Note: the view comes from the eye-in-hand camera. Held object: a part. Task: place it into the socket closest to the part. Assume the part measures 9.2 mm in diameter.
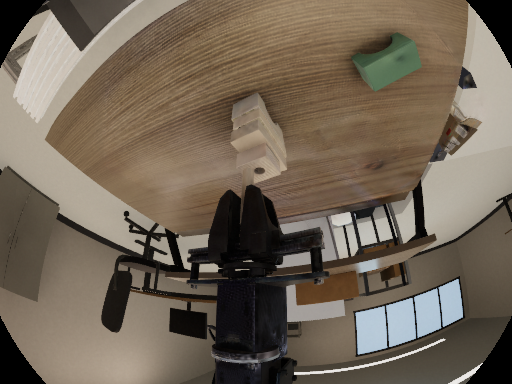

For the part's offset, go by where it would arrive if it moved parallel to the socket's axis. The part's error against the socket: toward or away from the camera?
Toward
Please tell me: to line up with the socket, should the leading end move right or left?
right
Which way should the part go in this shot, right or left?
It should go right.
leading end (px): [248, 171]
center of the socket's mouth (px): [259, 171]
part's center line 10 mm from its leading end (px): [248, 181]
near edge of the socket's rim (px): [259, 167]
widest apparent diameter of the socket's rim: 11 px
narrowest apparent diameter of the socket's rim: 7 px
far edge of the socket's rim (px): [259, 174]
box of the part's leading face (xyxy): [242, 167, 254, 174]
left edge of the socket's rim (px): [254, 171]
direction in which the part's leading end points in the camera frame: [0.01, -0.84, 0.55]
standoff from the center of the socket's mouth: 0.0063 m
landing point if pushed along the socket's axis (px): [248, 165]
